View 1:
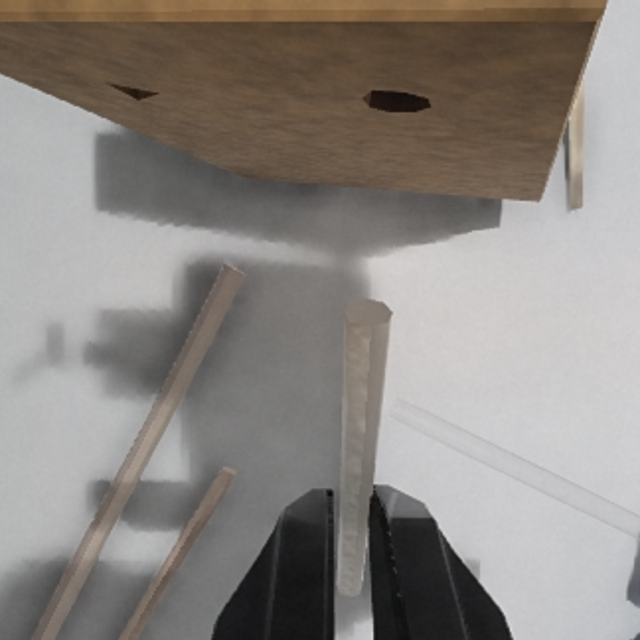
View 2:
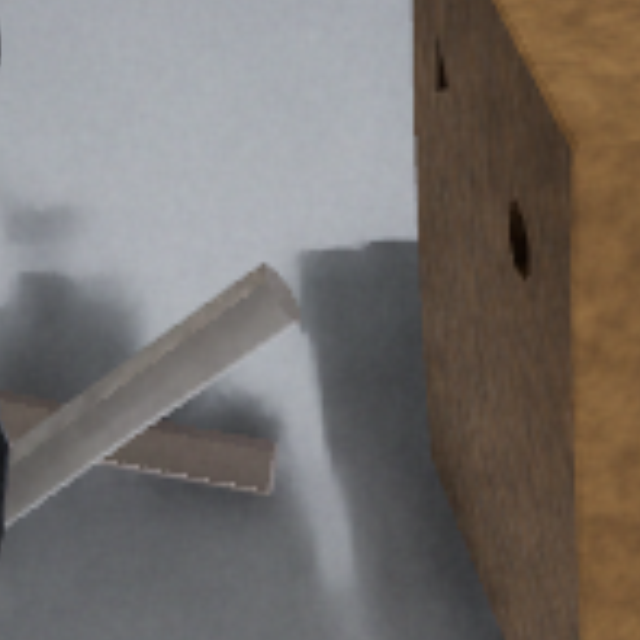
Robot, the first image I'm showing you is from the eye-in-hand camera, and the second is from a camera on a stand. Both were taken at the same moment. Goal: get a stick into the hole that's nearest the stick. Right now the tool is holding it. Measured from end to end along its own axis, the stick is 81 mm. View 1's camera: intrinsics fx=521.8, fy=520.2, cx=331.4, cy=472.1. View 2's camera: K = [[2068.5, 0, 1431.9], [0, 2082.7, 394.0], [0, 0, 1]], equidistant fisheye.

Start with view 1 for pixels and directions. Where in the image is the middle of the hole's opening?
(396, 102)
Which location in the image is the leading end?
(368, 311)
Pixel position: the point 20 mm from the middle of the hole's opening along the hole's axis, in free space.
(371, 281)
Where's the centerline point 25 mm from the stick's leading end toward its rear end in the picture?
(359, 437)
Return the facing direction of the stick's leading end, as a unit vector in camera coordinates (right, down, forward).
[0.01, -0.64, -0.77]
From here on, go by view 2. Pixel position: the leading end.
(283, 294)
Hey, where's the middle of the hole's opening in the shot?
(518, 241)
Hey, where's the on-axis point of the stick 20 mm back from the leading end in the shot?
(121, 404)
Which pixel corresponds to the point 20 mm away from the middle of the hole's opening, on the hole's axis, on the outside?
(321, 275)
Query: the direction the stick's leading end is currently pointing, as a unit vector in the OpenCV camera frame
[0.83, -0.51, 0.21]
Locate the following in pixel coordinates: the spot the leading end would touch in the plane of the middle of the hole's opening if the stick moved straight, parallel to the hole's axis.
(518, 253)
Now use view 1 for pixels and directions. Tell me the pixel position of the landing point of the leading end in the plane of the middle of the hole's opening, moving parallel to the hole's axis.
(396, 106)
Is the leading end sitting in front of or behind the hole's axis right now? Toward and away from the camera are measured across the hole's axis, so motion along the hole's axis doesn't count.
behind
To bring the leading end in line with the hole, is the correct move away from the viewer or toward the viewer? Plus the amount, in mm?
1.6 mm toward
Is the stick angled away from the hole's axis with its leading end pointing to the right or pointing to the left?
left
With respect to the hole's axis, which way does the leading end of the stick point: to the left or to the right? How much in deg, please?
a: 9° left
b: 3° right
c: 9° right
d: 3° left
d
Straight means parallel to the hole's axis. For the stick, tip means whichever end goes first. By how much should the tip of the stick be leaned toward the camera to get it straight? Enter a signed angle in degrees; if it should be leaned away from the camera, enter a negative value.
-29°
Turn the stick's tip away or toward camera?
away
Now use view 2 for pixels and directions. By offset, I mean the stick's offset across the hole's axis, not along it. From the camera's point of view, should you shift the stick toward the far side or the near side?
The near side
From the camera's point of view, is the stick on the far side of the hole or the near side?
The far side
